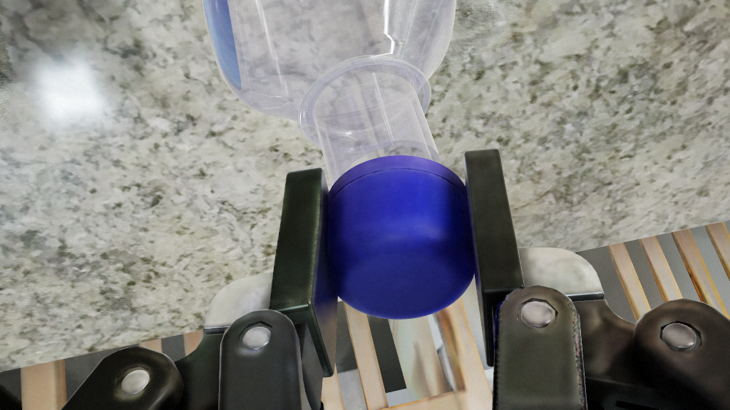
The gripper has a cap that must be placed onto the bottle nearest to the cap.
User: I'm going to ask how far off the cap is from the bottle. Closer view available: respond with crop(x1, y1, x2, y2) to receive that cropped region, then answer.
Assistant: crop(260, 30, 570, 340)
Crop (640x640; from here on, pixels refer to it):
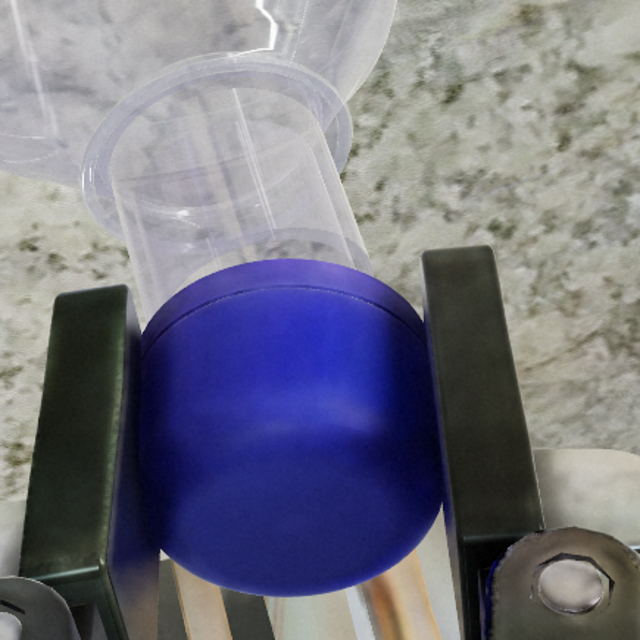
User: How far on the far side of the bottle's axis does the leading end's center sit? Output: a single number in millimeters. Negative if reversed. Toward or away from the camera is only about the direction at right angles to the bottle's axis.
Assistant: -3
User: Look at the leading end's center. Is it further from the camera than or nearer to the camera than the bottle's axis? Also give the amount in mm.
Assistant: 3 mm nearer
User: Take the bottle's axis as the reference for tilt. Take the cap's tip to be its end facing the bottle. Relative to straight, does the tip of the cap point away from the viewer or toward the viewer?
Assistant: away
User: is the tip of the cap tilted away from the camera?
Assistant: yes
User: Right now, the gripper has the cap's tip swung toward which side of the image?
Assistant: Right
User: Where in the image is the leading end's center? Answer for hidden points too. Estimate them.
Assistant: (283, 367)
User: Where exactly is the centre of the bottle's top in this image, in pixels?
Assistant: (261, 304)
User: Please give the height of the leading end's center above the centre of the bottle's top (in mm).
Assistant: 10
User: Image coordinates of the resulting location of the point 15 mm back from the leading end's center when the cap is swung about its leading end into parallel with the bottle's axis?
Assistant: (322, 491)
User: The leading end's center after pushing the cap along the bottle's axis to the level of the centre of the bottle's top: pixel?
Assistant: (259, 290)
